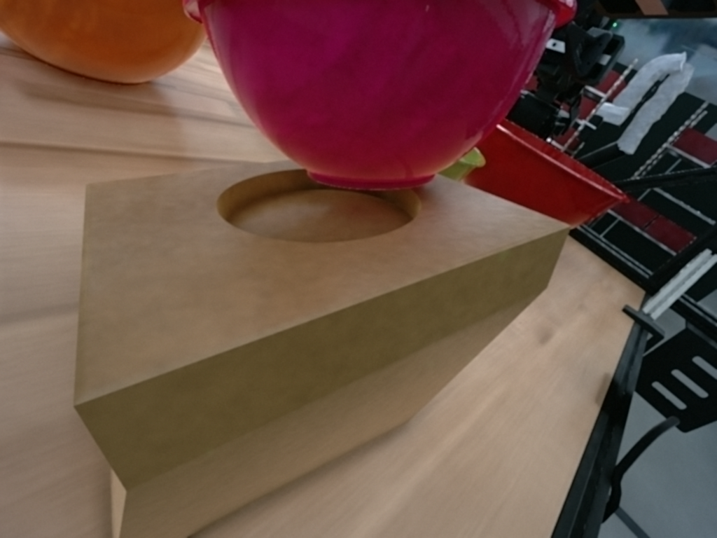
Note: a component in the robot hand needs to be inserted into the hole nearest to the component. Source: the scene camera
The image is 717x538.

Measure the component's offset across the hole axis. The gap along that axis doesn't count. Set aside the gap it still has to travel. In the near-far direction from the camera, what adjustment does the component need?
Move it nearer the camera.
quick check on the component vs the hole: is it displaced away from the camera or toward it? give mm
away from the camera, 16.6 mm
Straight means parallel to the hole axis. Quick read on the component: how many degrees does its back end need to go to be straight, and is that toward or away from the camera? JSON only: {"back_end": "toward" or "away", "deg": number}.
{"back_end": "toward", "deg": 4}
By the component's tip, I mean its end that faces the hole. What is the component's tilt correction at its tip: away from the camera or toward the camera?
The tip needs 4° away from the camera.
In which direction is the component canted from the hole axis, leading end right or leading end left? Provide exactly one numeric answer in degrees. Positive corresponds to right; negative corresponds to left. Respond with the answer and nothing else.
+1
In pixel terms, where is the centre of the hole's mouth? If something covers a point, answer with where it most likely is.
[321, 196]
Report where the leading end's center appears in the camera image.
[371, 173]
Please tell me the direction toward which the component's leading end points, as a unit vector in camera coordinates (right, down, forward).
[-0.02, 0.89, 0.46]
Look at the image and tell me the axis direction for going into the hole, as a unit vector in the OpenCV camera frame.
[-0.04, 0.85, 0.53]
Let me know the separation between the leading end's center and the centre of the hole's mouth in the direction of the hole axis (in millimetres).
4.0
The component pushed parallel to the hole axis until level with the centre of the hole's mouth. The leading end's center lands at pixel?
[370, 183]
